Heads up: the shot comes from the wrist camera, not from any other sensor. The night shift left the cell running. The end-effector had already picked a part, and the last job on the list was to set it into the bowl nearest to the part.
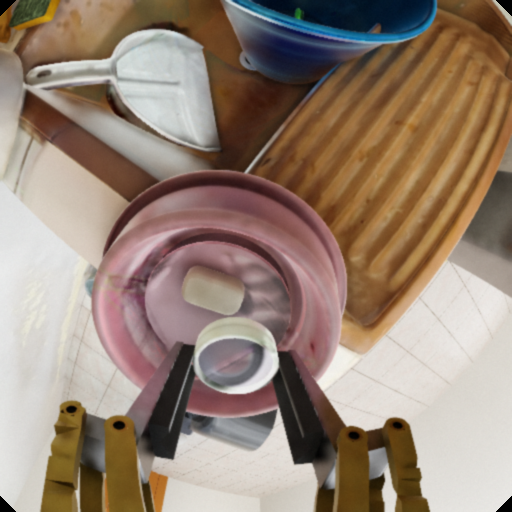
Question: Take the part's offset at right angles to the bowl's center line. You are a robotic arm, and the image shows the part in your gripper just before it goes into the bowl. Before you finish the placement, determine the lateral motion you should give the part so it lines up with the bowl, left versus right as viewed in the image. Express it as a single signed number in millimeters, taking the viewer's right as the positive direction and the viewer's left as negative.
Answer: -16.5 mm

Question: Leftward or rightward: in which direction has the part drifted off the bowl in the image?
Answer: Rightward

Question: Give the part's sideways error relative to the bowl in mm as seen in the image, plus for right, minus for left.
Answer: +16.5 mm

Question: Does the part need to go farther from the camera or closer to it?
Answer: Farther from the camera, by 3.8 mm.

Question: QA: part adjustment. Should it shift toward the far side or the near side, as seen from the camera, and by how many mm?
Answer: Far side, 3.8 mm

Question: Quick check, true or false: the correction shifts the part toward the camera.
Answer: False
